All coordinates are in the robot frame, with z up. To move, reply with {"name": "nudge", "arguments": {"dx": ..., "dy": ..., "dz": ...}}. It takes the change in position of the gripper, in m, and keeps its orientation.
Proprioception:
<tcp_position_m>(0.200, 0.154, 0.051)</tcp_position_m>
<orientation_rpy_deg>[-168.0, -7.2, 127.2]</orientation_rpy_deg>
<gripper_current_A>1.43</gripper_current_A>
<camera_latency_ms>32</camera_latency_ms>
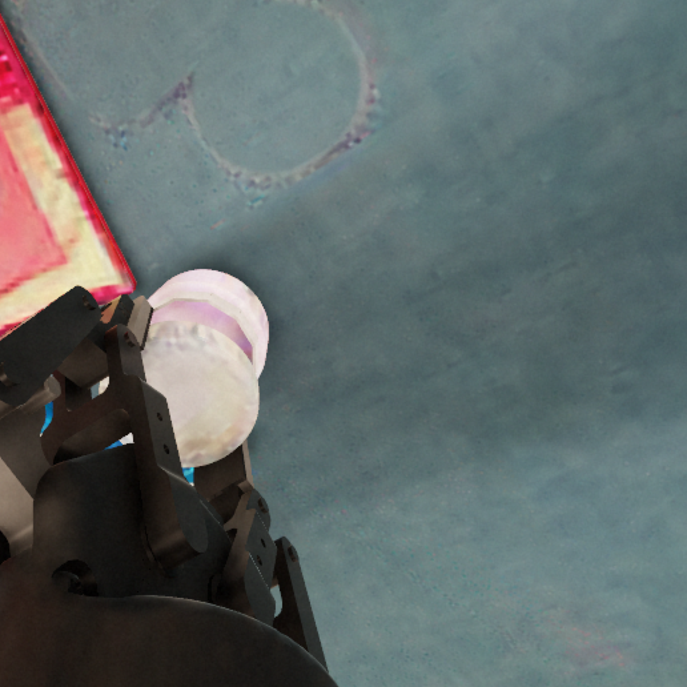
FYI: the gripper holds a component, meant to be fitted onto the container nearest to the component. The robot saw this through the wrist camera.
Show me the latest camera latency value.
32 ms

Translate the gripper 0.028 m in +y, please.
{"name": "nudge", "arguments": {"dx": 0.000, "dy": 0.028, "dz": 0.000}}
